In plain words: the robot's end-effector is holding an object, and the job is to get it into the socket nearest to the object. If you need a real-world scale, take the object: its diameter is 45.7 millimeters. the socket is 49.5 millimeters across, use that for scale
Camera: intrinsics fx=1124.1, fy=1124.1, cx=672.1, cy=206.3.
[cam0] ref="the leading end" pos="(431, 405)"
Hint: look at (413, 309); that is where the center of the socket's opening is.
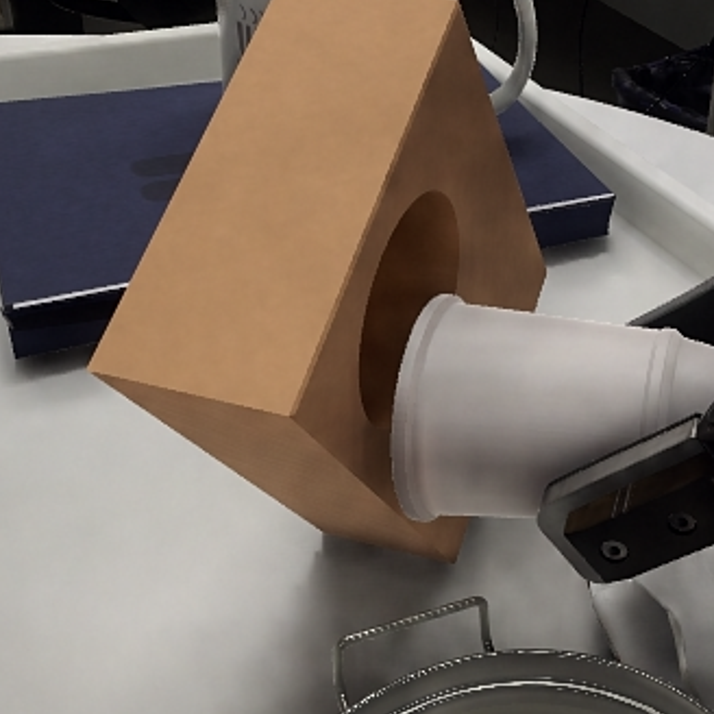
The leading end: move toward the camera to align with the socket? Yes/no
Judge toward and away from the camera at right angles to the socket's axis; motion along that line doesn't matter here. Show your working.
Leading end at (431, 405), socket at (413, 309)
Gap along the axis ≈ 7.0 mm
Pushed straight in, it lands at (399, 398)
Its miss has a component of 8.3 px away from the camera
Scale that way ≈ 1.67 px/mm
Offset = 8.3 / 1.67 = 5.0 mm
=> yes

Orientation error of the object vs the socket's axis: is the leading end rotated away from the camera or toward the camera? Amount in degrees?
0°

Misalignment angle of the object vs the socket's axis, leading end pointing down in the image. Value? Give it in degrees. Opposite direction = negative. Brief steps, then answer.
Leading end at (431, 405)
30 mm back along its center line: (574, 417)
If it were straight, that would be at (571, 436)
The difference has a component of 19.0 px up in the image
At about 5.06 px/mm, that's 19.0 / 5.06 = 3.8 mm
Its back end leans asin(3.8 / 30) = 7° that way, so its leading end points down in the image
=> +7

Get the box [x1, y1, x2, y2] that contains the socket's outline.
[358, 190, 459, 429]

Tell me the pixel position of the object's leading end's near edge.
(393, 402)

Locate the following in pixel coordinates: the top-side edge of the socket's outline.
(443, 193)

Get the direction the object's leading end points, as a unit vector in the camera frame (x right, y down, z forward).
[-0.99, -0.06, 0.12]

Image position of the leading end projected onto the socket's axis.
(446, 315)
